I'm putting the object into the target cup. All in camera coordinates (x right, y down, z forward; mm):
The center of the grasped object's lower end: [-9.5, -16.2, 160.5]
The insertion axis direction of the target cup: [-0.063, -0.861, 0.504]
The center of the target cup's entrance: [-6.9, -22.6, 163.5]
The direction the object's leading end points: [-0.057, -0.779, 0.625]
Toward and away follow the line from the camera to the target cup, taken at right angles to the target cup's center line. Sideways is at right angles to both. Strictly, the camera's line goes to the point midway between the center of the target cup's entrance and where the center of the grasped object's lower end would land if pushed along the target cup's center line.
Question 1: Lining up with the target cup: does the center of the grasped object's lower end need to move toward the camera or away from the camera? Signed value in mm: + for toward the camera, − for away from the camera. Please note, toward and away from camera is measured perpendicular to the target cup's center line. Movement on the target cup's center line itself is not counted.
+0.7

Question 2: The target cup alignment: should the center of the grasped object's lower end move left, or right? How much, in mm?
3.1 mm right

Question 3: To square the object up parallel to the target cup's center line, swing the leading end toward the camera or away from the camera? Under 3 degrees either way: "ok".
toward
